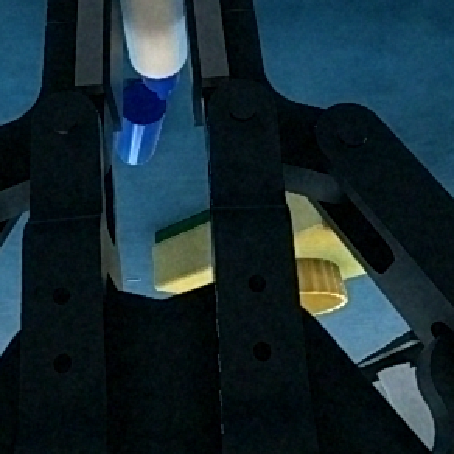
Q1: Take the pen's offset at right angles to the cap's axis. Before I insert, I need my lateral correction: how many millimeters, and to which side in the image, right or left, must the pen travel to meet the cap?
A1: 5.2 mm, left
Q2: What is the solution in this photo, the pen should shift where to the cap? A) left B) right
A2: A
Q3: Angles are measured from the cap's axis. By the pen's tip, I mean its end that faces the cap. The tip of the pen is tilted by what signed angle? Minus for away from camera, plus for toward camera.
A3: -3.0°
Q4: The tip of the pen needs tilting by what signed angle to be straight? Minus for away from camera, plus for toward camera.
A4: +3.0°
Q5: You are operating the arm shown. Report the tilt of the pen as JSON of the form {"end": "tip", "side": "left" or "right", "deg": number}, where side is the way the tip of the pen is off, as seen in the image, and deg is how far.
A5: {"end": "tip", "side": "right", "deg": 8.5}
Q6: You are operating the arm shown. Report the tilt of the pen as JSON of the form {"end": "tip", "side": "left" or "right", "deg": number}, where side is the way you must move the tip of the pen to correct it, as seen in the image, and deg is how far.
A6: {"end": "tip", "side": "left", "deg": 8.5}
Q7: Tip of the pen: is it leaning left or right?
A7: Right.
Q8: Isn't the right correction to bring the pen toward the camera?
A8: Yes
